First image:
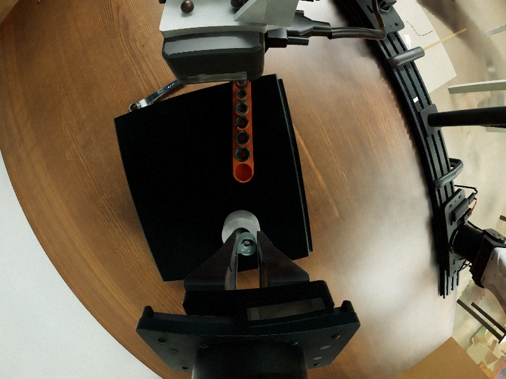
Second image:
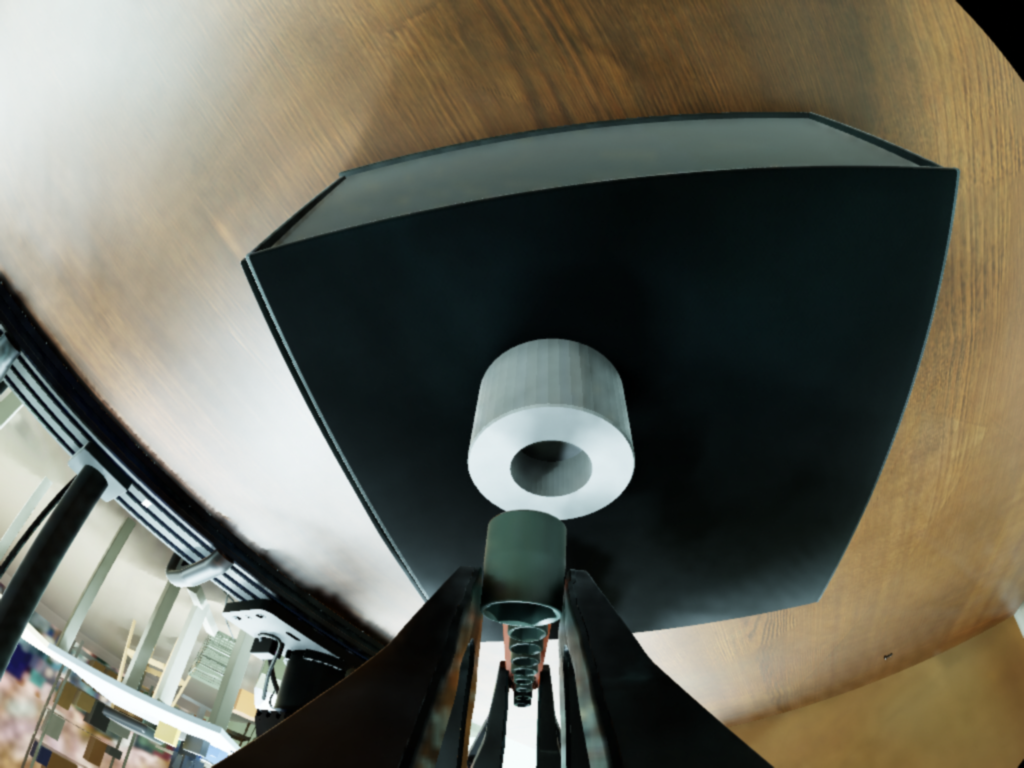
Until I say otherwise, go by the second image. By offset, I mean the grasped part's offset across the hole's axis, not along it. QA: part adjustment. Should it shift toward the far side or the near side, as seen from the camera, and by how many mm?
Near side, 2.1 mm
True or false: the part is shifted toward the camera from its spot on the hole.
False
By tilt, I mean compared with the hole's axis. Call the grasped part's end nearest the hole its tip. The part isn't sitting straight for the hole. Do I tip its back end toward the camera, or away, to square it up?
Toward
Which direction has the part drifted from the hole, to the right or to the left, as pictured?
It has drifted to the left.
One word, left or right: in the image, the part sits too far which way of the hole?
left
